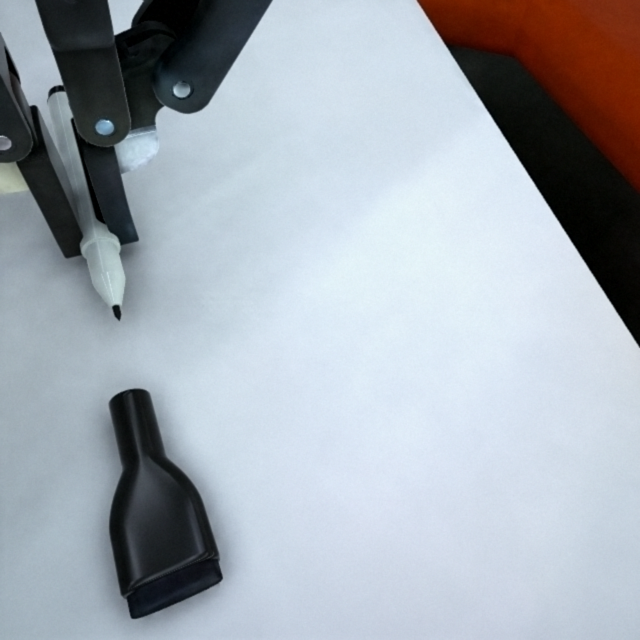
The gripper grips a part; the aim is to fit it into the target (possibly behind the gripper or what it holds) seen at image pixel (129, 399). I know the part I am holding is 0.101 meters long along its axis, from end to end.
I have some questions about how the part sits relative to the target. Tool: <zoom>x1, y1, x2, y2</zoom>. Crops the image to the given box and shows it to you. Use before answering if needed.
<zoom>10, 220, 220, 430</zoom>
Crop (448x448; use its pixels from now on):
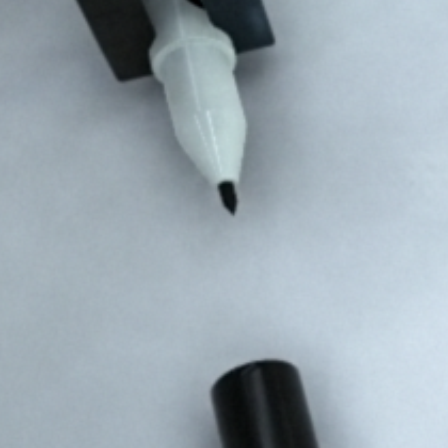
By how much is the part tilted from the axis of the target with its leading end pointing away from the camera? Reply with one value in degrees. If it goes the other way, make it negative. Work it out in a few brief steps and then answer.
Leading end at x=233, y=216
30 mm back along its center line: x=189, y=42
If it were straight, that would be at x=191, y=50
The difference has a component of 8.5 px toward the camera
At about 5.35 px/mm, that's 8.5 / 5.35 = 1.6 mm
Its back end leans asin(1.6 / 30) = 3° that way, so its leading end points away from the camera
Final answer: 3
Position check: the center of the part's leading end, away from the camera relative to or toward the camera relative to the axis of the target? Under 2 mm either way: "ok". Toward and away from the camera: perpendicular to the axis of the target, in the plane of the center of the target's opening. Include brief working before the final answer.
Leading end at x=233, y=216, target at x=255, y=382
Gap along the axis ≈ 21.9 mm
Pushed straight in, it lands at x=270, y=363
Its miss has a component of 13.6 px toward the camera
Scale that way ≈ 4.31 px/mm
Offset = 13.6 / 4.31 = 3.2 mm
Final answer: toward
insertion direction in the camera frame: [0.39, 0.77, -0.50]
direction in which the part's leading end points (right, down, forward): [0.39, 0.80, -0.46]
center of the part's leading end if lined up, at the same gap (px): x=219, y=235
